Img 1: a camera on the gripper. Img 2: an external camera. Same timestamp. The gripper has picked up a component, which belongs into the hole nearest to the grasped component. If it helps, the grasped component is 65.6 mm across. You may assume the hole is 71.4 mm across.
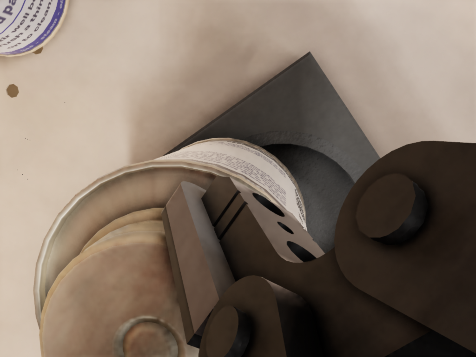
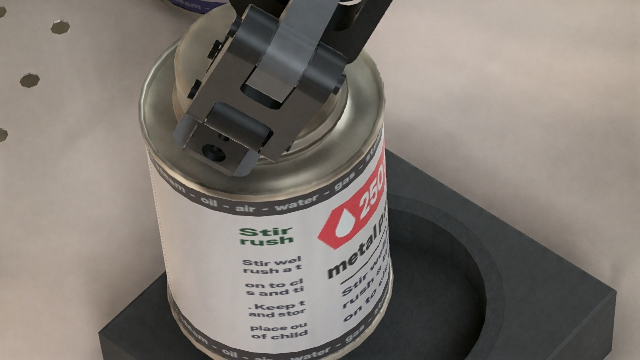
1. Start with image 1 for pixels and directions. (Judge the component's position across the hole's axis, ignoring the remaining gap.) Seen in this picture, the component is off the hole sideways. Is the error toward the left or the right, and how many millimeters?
Toward the left, 23.4 mm
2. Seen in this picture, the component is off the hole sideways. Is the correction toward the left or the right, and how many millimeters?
Toward the right, 23.4 mm
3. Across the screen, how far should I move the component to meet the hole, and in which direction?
23.4 mm to the right
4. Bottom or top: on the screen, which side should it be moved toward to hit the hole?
bottom
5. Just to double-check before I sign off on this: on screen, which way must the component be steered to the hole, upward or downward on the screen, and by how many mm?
Downward, 5.9 mm
